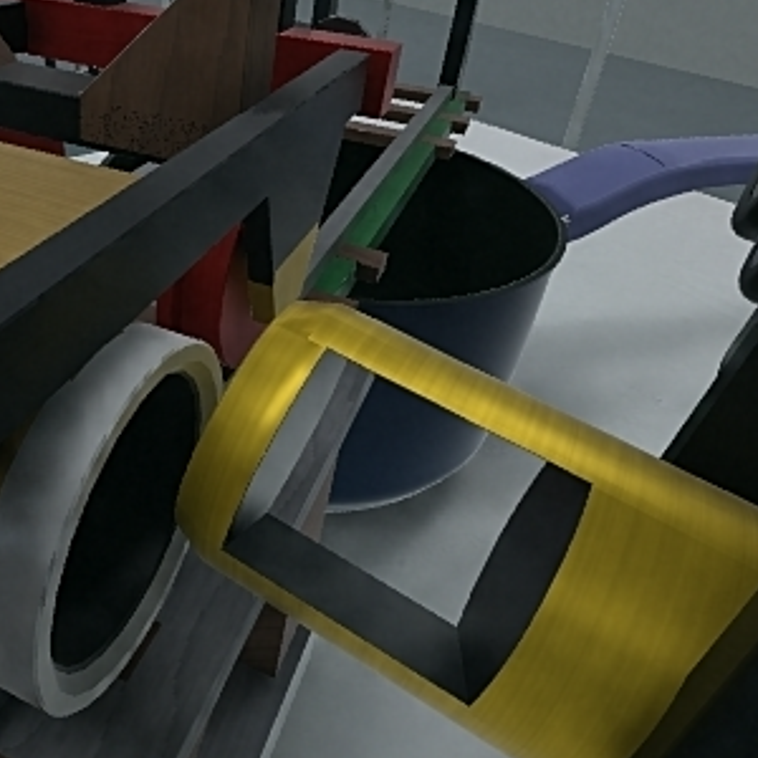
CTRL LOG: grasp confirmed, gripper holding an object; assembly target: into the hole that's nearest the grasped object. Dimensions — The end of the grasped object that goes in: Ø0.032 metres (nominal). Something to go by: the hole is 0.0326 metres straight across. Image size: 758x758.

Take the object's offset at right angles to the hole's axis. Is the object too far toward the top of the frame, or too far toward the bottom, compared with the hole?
Too far toward the top
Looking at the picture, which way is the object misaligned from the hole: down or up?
Up
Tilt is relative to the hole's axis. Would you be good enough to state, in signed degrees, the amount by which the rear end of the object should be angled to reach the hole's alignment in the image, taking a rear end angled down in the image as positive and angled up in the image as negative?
-9.1°
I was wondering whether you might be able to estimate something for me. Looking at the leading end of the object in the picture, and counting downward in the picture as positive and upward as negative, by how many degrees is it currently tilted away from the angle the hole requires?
-9.1°
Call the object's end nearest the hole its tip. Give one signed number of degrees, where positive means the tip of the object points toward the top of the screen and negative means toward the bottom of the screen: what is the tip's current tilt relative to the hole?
9.1
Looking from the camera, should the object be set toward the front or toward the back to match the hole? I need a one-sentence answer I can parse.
It should be set toward the front.
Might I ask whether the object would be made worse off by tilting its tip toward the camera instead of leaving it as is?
Yes
